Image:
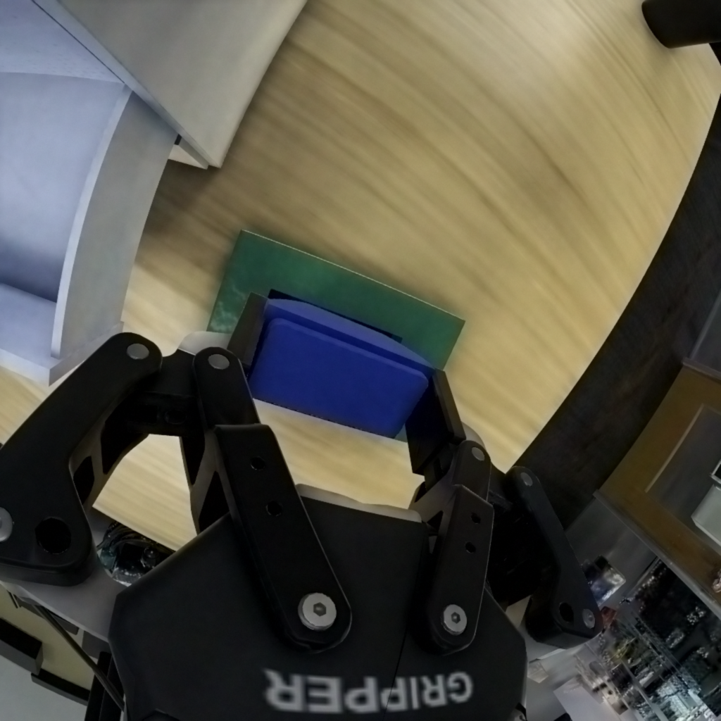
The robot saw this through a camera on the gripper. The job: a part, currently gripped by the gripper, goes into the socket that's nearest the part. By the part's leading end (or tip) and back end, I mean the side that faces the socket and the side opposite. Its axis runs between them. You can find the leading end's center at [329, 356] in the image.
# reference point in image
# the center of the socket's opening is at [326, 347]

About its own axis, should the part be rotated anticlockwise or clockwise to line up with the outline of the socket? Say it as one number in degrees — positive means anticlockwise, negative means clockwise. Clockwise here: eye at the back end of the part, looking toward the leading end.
3

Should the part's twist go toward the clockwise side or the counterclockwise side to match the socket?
counterclockwise

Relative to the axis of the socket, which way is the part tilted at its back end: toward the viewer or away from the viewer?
Away

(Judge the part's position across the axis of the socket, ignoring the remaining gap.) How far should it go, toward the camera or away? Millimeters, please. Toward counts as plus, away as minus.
-4 mm

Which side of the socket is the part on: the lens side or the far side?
the lens side
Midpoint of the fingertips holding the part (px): [340, 346]
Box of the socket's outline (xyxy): [246, 288, 403, 399]
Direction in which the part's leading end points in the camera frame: [-0.24, -0.43, 0.87]
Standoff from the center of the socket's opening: 2.6 cm
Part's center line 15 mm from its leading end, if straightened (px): [334, 369]
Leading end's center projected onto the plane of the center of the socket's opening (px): [322, 338]
